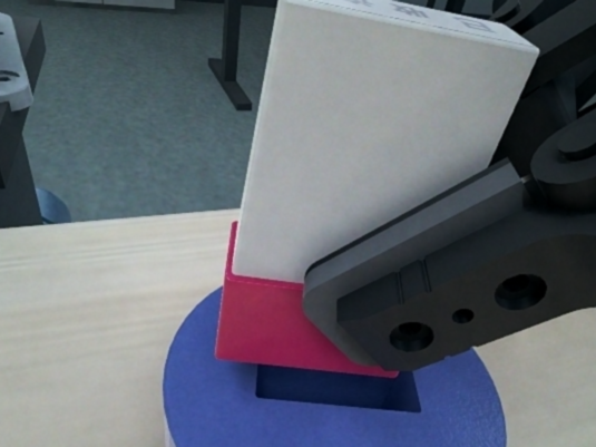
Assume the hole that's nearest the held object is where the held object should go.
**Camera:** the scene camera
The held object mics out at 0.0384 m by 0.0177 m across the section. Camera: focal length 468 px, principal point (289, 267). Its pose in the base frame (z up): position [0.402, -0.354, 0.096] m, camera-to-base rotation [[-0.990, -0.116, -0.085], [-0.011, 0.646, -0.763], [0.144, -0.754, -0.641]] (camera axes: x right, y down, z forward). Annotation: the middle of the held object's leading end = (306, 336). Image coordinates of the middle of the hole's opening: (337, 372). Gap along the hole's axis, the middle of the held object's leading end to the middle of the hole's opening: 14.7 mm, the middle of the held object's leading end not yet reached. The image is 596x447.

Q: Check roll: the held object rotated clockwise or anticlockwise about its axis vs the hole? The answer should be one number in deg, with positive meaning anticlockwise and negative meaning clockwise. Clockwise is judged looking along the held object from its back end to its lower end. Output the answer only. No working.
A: 1

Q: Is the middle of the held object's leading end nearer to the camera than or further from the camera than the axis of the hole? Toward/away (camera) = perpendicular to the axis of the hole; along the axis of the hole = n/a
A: nearer

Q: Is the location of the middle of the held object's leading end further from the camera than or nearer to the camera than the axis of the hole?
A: nearer

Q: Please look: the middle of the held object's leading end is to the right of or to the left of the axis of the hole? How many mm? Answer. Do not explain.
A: 9 mm left

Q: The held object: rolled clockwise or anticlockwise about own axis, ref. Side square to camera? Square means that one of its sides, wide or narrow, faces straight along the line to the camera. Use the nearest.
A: anticlockwise

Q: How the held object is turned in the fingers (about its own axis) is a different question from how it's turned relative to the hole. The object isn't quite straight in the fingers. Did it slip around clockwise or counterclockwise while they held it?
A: It slipped around counterclockwise, 5 degrees.

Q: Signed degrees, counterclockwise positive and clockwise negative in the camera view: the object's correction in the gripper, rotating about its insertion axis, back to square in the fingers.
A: -5°

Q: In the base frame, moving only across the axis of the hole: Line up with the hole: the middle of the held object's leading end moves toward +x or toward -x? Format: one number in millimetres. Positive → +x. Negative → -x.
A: -10

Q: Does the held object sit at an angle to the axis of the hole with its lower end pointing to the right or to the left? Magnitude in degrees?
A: 2° left

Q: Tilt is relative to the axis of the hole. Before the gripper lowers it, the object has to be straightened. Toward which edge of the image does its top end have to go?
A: Left

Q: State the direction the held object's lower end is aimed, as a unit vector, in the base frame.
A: [0.04, 0.00, -1.00]

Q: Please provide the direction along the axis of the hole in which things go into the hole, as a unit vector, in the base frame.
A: [0.00, 0.00, -1.00]

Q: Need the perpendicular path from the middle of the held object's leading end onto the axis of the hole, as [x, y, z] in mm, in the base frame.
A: [-10.2, -2.5, 0.0]

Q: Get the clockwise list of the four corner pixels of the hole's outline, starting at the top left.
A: (259, 335), (407, 351), (422, 413), (255, 397)

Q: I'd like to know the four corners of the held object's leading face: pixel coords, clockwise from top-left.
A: (222, 297), (383, 317), (397, 378), (214, 359)

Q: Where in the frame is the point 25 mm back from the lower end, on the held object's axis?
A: (333, 248)

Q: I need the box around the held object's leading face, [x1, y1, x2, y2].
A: [214, 297, 397, 378]

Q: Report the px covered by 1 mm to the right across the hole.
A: 4.1

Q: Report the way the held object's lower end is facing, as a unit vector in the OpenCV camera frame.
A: [-0.18, 0.75, 0.64]

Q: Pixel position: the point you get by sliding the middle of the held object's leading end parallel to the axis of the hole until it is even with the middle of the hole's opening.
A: (296, 377)
